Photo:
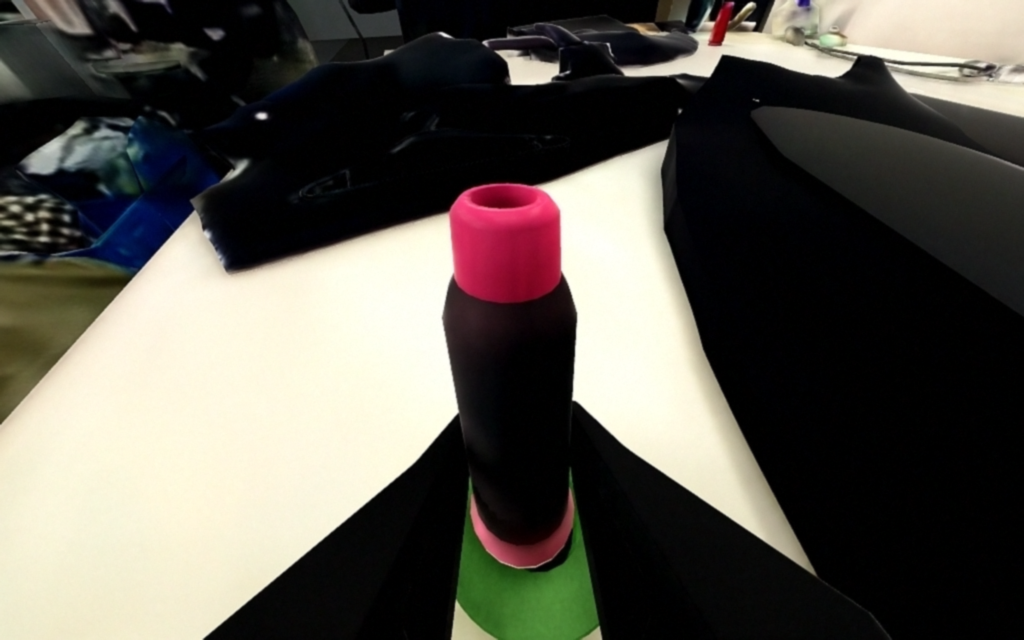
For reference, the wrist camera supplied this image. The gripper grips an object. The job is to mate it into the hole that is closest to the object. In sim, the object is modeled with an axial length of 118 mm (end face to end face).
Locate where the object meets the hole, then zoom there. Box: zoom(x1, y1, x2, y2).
zoom(200, 30, 810, 640)
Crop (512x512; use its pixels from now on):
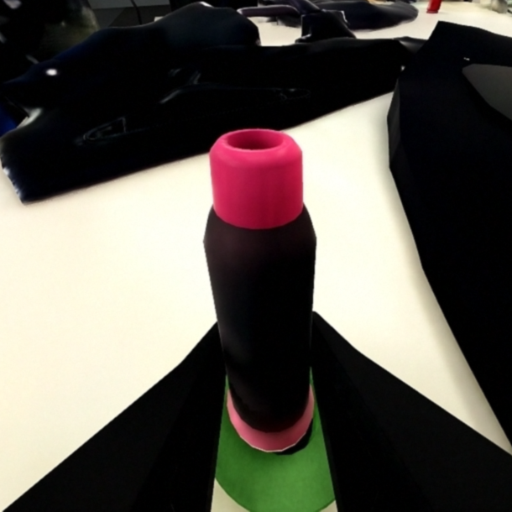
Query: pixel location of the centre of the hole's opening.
(280, 402)
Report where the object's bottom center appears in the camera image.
(270, 399)
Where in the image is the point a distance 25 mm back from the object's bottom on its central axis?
(269, 373)
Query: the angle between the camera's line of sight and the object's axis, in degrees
21
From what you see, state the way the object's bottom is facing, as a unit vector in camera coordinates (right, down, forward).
[0.03, 0.79, 0.62]
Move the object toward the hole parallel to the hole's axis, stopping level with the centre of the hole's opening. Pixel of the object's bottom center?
(270, 407)
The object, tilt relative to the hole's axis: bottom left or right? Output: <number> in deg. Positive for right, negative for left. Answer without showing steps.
0
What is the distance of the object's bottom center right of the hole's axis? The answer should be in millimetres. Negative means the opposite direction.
-5.2
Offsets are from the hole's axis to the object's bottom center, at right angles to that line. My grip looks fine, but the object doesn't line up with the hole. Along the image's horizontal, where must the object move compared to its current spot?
To the right of it.
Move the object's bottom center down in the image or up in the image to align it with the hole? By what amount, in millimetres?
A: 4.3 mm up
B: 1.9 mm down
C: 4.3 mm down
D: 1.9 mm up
D
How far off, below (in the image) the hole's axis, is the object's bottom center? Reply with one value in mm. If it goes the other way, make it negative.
1.9
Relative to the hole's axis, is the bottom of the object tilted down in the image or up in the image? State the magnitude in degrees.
9° down
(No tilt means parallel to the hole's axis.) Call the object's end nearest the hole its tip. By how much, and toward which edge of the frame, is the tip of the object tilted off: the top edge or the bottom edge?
9° toward the bottom edge
